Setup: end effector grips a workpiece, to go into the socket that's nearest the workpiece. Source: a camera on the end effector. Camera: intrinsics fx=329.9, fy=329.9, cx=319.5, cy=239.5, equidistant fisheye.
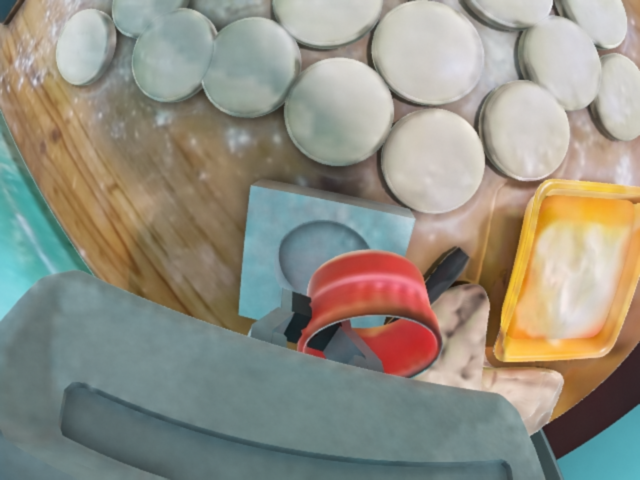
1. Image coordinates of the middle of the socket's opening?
(323, 269)
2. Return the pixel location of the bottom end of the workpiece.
(366, 294)
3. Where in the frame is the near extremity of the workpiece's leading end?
(376, 249)
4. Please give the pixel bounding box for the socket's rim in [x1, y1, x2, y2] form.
[273, 219, 374, 312]
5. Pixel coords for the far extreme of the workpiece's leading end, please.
(358, 329)
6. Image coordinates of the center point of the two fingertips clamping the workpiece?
(308, 306)
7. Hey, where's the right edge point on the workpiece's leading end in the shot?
(422, 296)
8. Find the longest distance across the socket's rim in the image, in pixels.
102
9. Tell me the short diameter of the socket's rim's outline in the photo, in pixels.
91
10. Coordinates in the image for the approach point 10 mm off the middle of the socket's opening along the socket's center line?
(321, 275)
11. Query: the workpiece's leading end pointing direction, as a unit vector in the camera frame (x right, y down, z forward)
[0.04, -0.62, 0.78]
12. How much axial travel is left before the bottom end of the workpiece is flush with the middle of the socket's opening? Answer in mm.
41.9 mm
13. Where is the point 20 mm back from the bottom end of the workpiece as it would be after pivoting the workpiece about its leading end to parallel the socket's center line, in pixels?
(366, 313)
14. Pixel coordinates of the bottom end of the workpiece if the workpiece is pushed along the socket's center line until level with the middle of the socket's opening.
(365, 263)
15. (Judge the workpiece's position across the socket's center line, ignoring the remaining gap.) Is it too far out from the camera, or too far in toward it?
Too far in toward the camera, 7.2 mm.
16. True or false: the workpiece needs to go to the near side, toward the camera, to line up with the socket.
False
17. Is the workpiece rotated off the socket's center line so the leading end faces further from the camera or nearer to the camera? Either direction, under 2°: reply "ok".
Nearer
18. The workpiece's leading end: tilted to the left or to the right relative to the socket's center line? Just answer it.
Left
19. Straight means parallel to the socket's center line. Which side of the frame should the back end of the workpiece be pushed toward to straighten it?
Left
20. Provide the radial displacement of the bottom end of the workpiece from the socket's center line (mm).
28.7
